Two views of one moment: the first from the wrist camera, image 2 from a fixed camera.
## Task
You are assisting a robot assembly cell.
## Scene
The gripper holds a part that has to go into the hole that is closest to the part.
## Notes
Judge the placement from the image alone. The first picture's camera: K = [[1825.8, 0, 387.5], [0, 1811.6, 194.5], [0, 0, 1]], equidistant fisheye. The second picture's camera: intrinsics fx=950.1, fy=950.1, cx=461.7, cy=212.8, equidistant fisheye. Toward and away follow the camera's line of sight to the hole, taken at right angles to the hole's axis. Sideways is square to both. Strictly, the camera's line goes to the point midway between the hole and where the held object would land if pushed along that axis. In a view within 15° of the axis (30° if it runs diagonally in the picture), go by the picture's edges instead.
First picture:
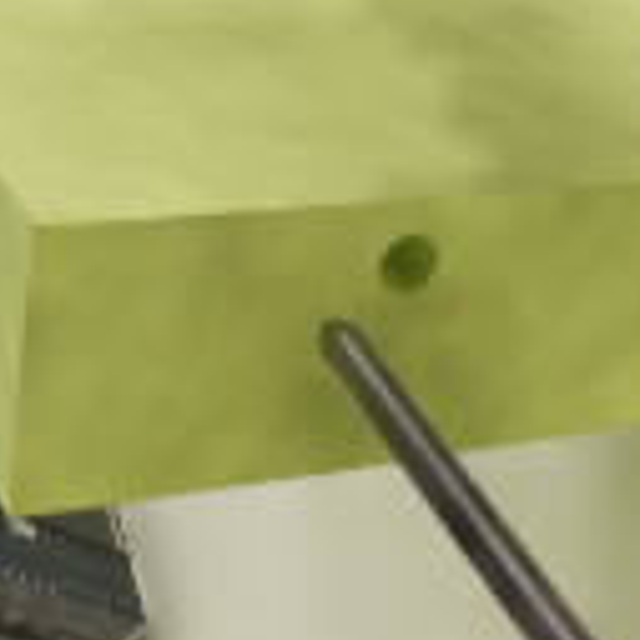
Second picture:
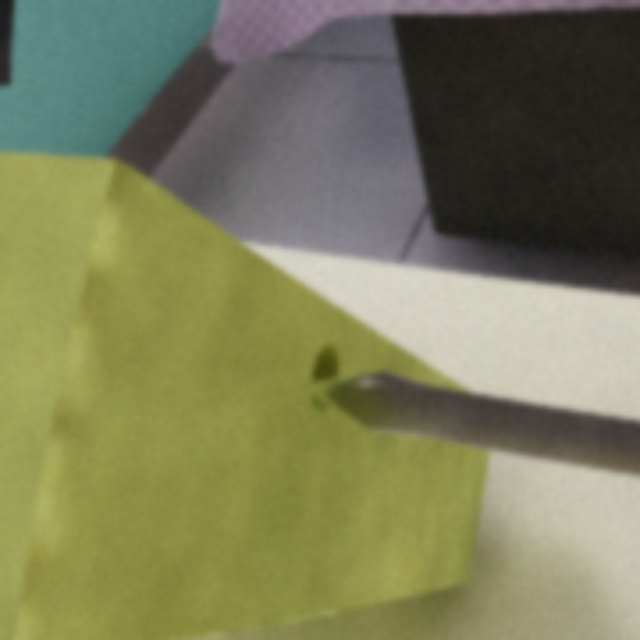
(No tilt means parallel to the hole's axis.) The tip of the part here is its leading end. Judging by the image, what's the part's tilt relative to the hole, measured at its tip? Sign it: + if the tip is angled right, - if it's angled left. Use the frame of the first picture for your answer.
4°
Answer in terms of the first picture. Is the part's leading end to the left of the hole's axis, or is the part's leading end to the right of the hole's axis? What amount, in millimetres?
left, 8.2 mm
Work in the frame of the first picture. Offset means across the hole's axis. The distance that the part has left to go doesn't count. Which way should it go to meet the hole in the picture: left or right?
Right
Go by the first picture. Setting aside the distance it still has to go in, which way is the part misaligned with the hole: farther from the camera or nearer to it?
Nearer
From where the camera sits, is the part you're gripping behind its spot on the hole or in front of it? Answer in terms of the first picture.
In front
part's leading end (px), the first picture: (312, 303)
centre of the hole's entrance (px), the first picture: (408, 264)
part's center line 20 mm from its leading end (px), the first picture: (412, 440)
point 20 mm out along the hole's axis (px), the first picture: (530, 379)
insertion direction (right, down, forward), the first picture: [-0.47, -0.43, 0.77]
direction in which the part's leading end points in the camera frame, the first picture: [-0.41, -0.47, 0.78]
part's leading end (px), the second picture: (296, 384)
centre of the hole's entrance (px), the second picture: (325, 378)
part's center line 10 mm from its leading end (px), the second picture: (419, 409)
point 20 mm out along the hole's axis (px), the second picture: (556, 410)
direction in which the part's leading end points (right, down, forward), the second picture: [-0.94, -0.11, 0.34]
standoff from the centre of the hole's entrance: 1.9 mm
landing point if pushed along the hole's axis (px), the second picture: (273, 380)
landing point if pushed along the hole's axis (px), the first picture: (302, 292)
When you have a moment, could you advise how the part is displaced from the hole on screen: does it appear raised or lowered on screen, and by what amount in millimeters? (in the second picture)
Lowered, 0.8 mm
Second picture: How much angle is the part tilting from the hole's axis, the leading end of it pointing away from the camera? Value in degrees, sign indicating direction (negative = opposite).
4
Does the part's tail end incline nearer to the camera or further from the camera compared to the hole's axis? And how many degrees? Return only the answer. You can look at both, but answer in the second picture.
nearer, 4°
